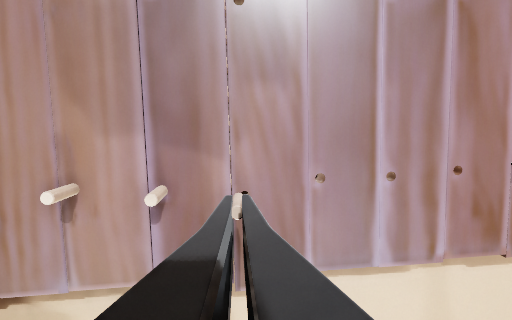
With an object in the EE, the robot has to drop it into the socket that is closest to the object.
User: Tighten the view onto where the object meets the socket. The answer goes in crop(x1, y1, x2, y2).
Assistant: crop(190, 170, 290, 270)
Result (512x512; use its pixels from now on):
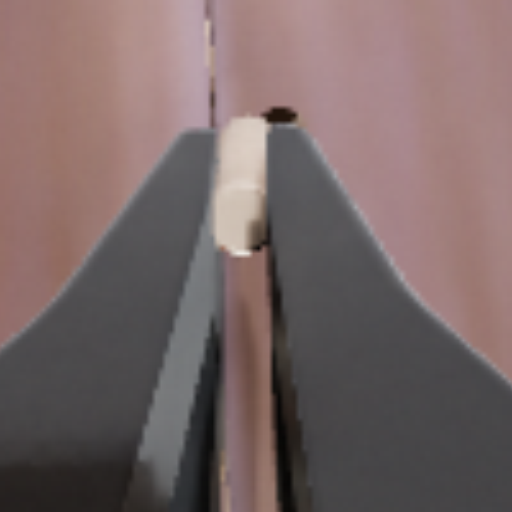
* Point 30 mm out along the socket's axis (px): [306, 220]
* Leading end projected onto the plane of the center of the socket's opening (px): [245, 130]
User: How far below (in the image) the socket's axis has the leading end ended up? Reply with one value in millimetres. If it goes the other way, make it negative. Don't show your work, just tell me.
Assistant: -1
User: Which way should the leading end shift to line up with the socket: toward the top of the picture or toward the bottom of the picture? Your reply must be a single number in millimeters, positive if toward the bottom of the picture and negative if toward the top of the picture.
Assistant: 1
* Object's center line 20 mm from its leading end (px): [243, 189]
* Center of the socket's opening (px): [280, 134]
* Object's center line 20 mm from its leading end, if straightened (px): [259, 201]
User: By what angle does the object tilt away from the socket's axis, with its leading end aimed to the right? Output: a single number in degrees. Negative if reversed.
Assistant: 3
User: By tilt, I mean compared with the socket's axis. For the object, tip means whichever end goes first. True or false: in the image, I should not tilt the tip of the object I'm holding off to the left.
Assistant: False
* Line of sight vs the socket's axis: 13°
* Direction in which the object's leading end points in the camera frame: [-0.05, -0.04, 1.00]
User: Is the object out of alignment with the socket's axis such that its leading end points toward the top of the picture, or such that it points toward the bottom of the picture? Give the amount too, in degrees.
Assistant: 3° down
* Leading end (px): [248, 144]
